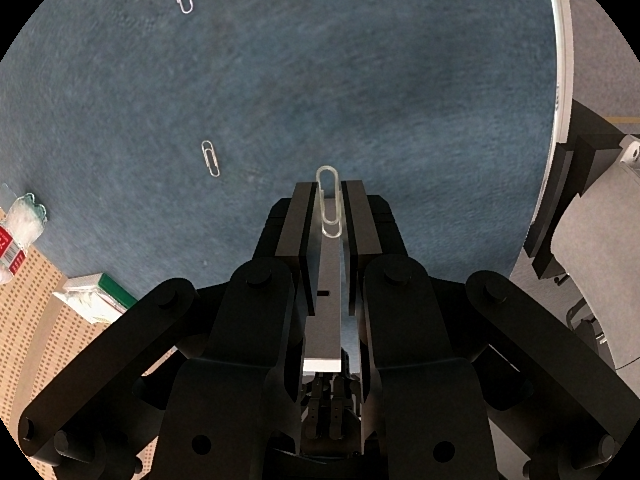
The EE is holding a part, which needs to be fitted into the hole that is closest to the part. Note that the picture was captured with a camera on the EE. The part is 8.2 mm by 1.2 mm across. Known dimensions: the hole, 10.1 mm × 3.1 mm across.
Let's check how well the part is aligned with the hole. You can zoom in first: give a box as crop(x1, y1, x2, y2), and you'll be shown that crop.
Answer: crop(270, 130, 450, 310)
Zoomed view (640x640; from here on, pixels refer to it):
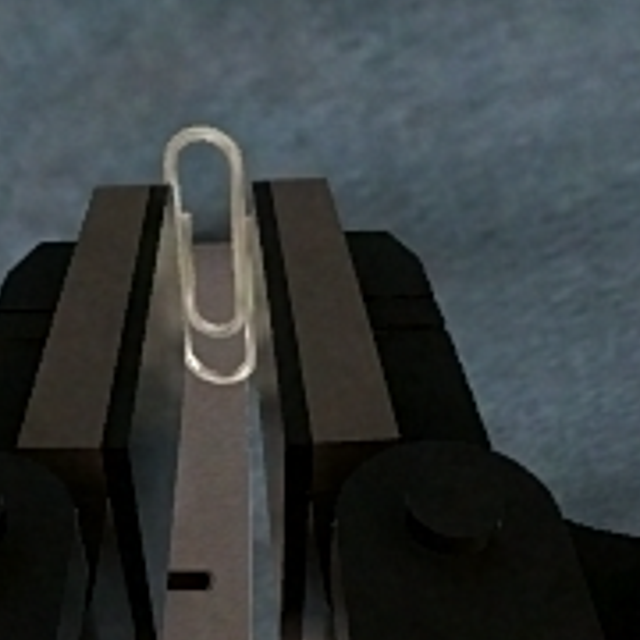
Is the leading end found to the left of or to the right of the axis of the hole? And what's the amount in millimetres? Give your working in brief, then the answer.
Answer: Leading end at (220, 381), hole at (173, 580)
Gap along the axis ≈ 39.5 mm
Pushed straight in, it lands at (228, 576)
Its miss has a component of 55.2 px right
Scale that way ≈ 7.16 px/mm
Offset = 55.2 / 7.16 = 7.7 mm
=> right, 7.7 mm
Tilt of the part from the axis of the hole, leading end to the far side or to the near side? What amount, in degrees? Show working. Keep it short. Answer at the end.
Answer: Leading end at (220, 381)
20 mm back along its center line: (211, 212)
If it were straight, that would be at (212, 228)
The difference has a component of 18.0 px to the far side
At about 6.44 px/mm, that's 18.0 / 6.44 = 2.8 mm
Its rear end leans asin(2.8 / 20) = 8° that way, so its leading end points to the near side
=> near side, 8°
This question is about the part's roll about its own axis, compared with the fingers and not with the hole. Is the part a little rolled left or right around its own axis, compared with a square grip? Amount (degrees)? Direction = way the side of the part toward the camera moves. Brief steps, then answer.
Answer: Across its leading end, its midline runs from (190, 379) to (249, 384)
Square in the fingers, that would run from (190, 382) to (250, 380)
So it's rolled about 11° left
=> left, 11°
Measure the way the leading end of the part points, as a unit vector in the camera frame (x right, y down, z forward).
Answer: [0.07, 0.78, 0.63]
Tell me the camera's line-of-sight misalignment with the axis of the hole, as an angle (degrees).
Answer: 31°
